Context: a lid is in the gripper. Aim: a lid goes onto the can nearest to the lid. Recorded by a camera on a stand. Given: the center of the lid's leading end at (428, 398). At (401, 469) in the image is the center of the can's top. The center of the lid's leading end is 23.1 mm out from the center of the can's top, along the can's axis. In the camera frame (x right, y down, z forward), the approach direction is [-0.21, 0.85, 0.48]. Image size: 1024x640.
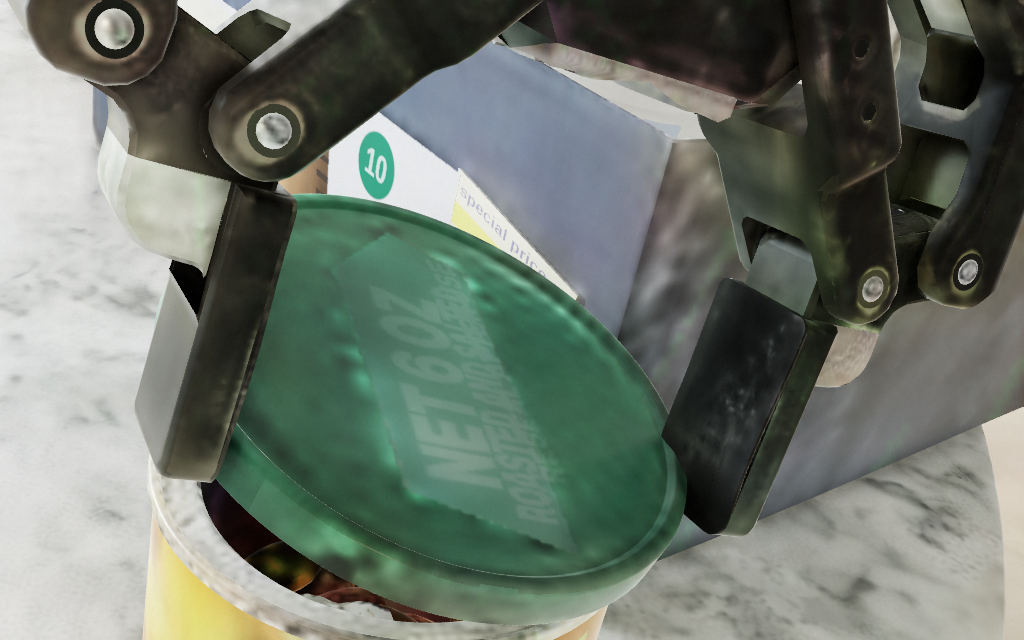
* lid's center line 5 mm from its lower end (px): (442, 375)
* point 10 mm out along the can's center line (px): (410, 423)
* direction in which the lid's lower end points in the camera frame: [-0.45, 0.74, 0.50]
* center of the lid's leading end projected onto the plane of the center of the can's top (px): (404, 511)
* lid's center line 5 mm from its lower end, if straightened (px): (434, 371)

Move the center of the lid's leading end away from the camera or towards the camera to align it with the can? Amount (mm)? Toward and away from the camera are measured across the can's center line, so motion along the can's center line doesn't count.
away, 11.2 mm

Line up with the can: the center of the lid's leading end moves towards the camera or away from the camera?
away

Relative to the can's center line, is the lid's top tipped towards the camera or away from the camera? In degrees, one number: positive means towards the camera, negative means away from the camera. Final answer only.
4

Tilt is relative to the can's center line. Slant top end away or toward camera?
away

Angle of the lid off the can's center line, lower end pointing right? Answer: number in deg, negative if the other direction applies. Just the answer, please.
-15

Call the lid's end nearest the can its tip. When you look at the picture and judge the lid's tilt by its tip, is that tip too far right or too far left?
The tip is too far left.
